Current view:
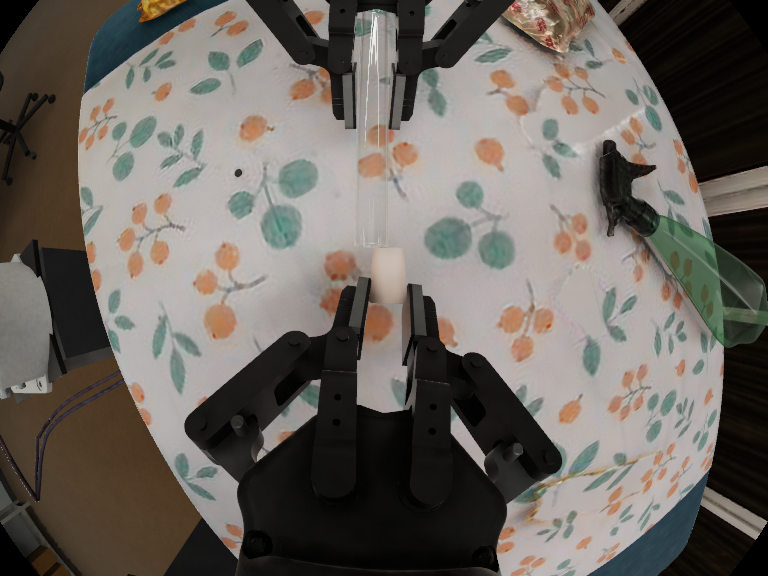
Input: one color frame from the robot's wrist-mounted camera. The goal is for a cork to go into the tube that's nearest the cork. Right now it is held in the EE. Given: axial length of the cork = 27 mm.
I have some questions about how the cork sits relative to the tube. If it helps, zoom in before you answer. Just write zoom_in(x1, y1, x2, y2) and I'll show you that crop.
zoom_in(330, 200, 470, 340)
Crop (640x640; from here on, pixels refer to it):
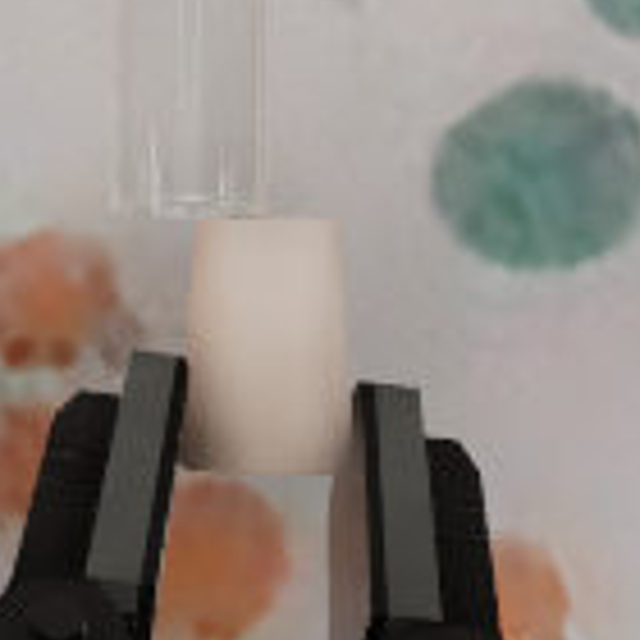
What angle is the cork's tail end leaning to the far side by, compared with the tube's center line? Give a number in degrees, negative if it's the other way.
2
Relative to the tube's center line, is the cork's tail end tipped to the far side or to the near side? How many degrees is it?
far side, 2°
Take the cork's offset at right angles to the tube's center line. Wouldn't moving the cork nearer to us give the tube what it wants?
No
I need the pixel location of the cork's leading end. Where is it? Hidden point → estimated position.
[268, 220]
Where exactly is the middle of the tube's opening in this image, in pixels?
[187, 210]
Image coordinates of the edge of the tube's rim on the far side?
[189, 217]
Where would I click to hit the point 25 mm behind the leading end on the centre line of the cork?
[265, 449]
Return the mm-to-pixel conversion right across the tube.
8.1
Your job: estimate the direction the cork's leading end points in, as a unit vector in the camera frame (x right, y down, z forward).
[0.01, -1.00, -0.07]
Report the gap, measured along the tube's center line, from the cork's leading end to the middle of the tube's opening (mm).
3.3 mm
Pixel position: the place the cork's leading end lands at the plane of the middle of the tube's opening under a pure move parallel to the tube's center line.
[268, 190]
